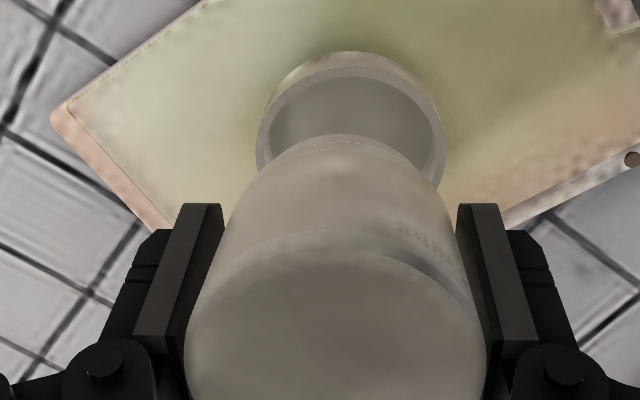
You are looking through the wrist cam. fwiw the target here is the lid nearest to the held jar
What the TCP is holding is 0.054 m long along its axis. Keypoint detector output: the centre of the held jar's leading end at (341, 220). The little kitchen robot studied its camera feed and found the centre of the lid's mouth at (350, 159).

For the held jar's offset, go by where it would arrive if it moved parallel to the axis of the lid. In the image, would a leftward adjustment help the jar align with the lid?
No
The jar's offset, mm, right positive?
-1.9 mm
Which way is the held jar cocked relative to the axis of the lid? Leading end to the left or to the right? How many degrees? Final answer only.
1° right
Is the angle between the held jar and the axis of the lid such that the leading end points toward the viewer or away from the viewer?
away
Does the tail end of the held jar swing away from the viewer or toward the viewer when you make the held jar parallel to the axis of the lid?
away
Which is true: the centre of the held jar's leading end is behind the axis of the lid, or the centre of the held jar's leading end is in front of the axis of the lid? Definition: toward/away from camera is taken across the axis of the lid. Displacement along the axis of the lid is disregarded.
behind
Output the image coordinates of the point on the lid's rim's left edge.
(263, 157)
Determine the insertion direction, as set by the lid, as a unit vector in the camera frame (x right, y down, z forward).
[0.04, -0.50, 0.86]
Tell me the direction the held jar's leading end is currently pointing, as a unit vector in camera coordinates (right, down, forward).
[0.05, -0.42, 0.90]
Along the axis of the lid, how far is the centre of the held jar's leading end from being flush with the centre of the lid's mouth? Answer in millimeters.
17.2 mm
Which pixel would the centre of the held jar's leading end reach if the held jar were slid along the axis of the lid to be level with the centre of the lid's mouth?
(342, 184)
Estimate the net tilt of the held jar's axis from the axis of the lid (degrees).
5
